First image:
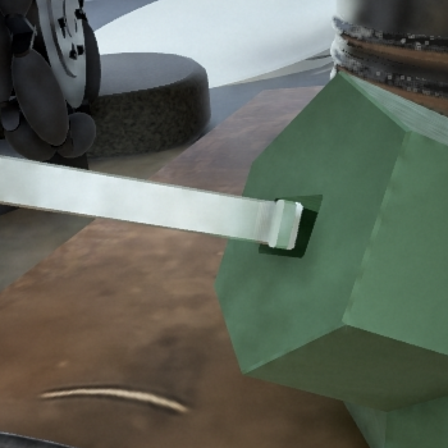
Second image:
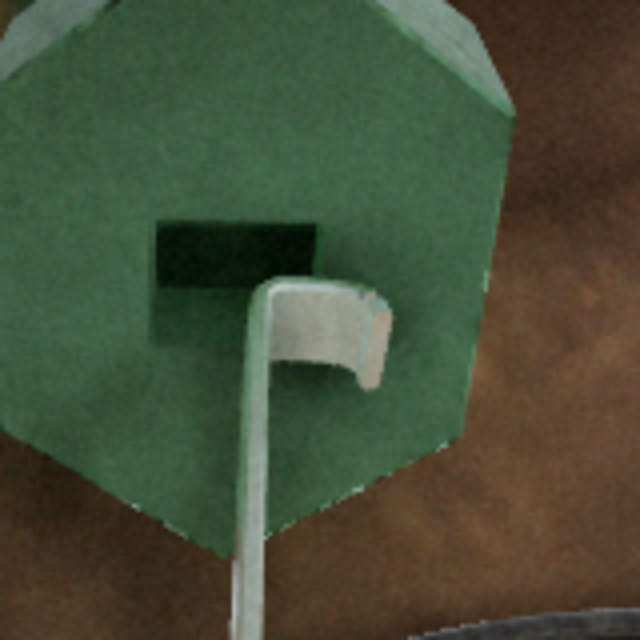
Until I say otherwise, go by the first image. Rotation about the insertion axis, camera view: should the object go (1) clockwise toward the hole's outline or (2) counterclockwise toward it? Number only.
2
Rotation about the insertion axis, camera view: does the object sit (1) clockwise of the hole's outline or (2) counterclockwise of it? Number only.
1
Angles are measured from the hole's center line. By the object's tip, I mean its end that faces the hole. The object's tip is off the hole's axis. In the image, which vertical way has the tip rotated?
Up
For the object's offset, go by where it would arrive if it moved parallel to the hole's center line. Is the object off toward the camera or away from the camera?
toward the camera
